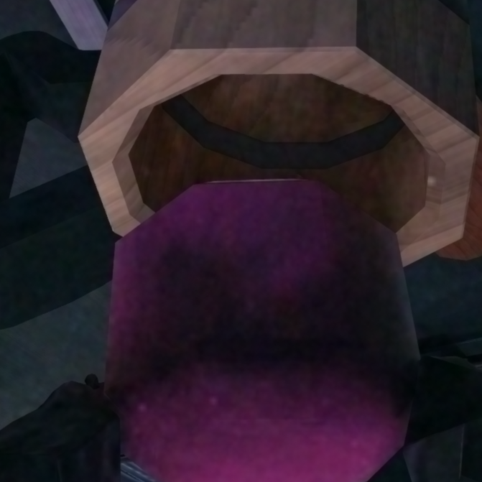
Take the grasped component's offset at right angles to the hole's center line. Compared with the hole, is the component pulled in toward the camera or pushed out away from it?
Pulled in
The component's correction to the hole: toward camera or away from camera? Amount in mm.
Away from camera, 2.1 mm.
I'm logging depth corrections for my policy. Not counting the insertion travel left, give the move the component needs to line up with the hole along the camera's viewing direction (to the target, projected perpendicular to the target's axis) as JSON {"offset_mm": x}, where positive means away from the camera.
{"offset_mm": 2.1}
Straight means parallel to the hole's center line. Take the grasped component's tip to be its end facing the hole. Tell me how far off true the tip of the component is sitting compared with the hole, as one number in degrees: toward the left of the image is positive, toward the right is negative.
7°
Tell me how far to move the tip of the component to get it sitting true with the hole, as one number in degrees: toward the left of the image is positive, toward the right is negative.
-7°
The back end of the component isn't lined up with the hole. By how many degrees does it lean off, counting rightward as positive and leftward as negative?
+7°
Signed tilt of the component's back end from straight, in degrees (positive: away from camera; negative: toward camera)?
-5°
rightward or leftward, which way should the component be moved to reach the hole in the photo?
rightward
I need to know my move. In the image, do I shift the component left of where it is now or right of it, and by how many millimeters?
Right of it, 2.0 mm
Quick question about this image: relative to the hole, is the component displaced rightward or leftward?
It's displaced leftward.
